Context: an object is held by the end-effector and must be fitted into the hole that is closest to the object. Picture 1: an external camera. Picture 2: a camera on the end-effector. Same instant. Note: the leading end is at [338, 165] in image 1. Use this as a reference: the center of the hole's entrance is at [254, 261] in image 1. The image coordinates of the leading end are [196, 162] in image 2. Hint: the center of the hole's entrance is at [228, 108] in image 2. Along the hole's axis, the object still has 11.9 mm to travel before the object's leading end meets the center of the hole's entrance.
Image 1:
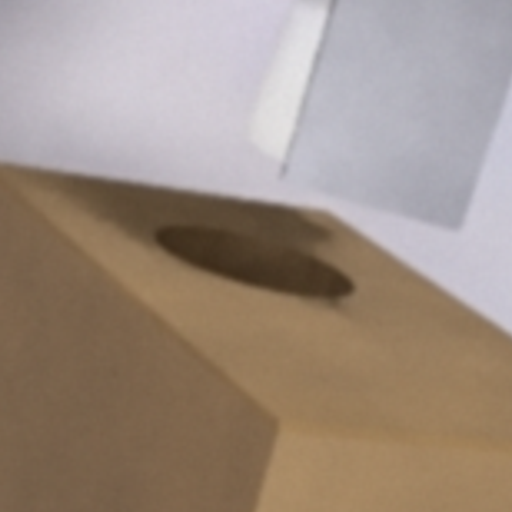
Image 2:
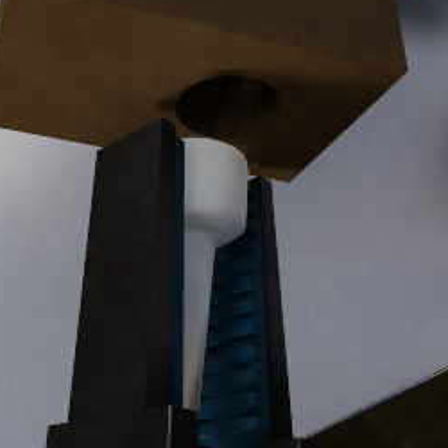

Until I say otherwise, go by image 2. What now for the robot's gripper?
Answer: Tilt the object's rear end 3° to the right and 3° toward the viewer, pivoting on its leading end. Shift the object 6.5 mm to the right. Then slide it straight in.
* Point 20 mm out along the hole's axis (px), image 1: [309, 61]
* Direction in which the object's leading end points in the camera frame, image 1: [-0.31, 0.85, 0.43]
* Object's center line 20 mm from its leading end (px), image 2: [191, 261]
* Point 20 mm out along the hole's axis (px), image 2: [232, 198]
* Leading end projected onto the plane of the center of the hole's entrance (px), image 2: [195, 110]
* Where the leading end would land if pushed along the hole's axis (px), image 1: [305, 283]
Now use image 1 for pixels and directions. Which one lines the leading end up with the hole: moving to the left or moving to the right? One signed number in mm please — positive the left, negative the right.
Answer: 5.4
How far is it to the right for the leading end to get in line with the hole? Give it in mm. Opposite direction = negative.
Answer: -5.4
